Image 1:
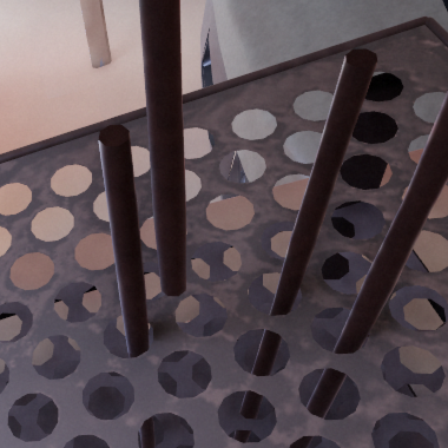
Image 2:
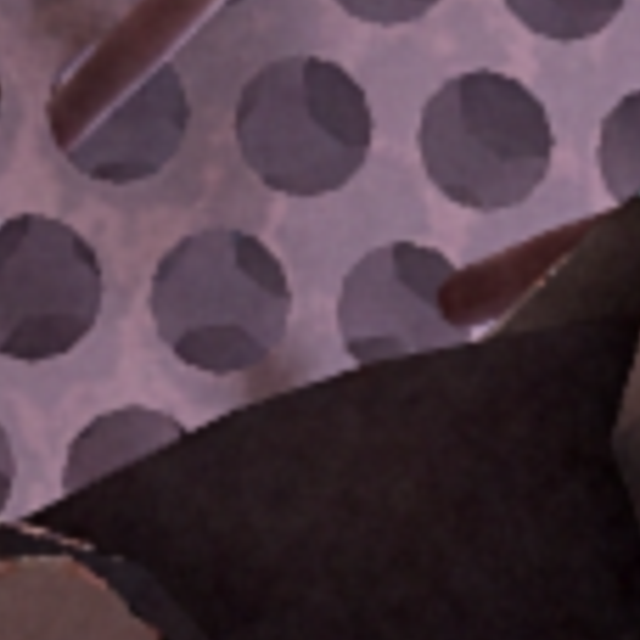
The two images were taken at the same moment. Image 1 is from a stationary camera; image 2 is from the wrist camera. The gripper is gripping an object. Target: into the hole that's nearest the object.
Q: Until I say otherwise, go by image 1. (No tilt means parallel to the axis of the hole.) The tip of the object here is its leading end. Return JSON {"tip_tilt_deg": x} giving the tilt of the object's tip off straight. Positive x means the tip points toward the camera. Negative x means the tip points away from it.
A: {"tip_tilt_deg": -2}
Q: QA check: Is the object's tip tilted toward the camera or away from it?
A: The tip is tilted 2° away from the camera.
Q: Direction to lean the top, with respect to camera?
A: Away from the camera.
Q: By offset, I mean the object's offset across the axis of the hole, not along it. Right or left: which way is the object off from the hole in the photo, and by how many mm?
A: Left, 0.9 mm
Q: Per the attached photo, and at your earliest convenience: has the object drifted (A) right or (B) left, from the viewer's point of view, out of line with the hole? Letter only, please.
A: B
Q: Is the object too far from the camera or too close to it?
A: Too far from the camera, by 2.9 mm.
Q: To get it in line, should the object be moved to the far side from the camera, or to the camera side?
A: To the camera side, 2.9 mm.
